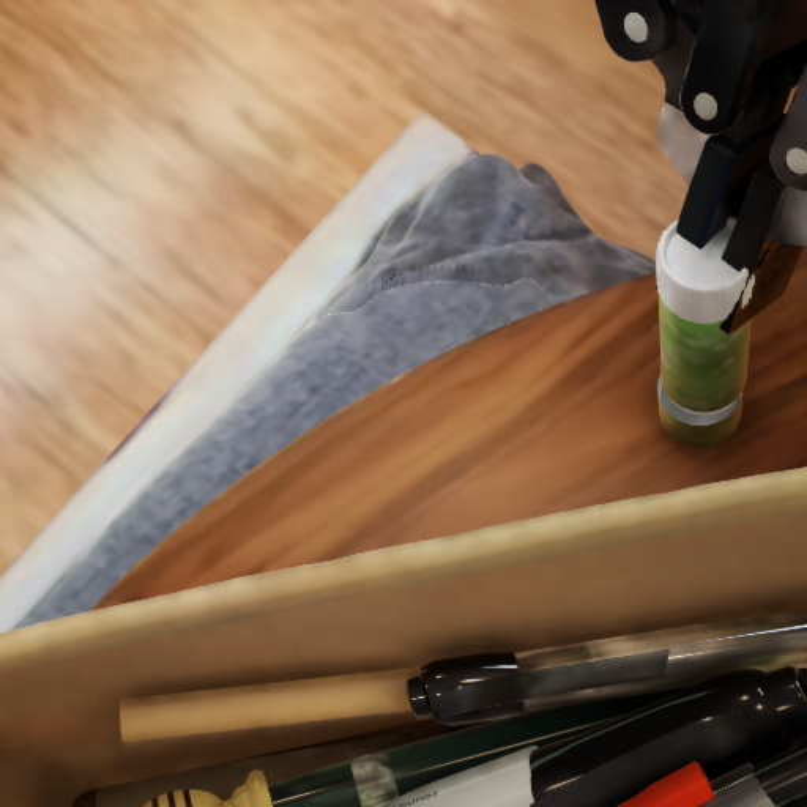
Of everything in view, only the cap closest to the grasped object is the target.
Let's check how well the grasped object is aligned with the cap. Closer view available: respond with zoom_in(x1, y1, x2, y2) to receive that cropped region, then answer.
zoom_in(507, 230, 807, 530)
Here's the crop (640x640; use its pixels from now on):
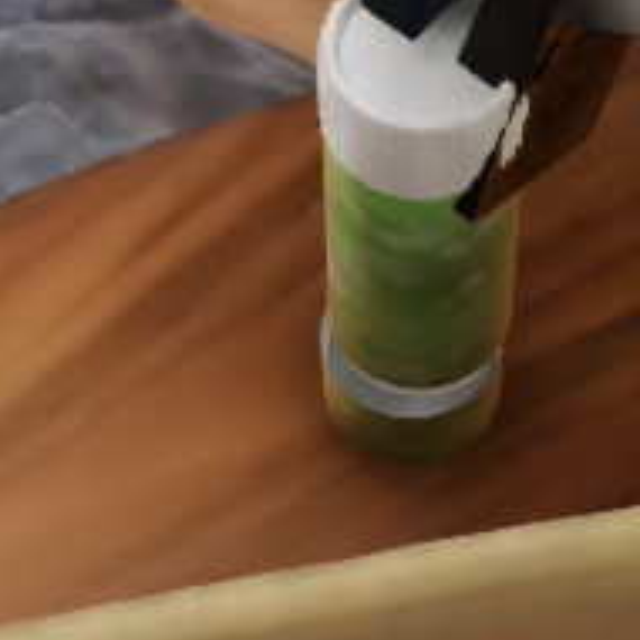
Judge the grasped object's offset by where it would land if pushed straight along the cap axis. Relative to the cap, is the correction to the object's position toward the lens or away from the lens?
Toward the lens
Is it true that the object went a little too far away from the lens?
Yes
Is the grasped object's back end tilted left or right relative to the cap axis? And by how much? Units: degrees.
right, 1°
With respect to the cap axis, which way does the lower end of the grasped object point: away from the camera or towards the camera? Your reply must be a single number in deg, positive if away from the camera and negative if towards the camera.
-4
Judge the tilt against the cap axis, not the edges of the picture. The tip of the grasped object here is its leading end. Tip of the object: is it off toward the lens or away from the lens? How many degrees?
Toward the lens, 4°
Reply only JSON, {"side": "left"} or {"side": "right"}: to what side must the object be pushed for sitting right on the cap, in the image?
{"side": "left"}
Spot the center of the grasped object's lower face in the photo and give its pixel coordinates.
[418, 329]
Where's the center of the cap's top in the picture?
[411, 354]
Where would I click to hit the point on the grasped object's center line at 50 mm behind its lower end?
[430, 68]
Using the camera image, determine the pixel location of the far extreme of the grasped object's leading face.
[418, 259]
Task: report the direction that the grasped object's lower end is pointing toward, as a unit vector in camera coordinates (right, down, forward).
[0.14, 0.46, 0.88]
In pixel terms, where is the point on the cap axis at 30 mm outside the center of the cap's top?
[411, 228]
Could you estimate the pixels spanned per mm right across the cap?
9.9
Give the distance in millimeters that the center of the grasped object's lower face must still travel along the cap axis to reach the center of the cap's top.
3.3 mm
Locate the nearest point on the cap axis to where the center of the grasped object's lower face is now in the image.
[411, 342]
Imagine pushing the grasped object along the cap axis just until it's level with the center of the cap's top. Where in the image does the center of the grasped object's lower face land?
[418, 342]
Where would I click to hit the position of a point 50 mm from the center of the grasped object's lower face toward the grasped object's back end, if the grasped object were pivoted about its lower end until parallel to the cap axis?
[419, 101]
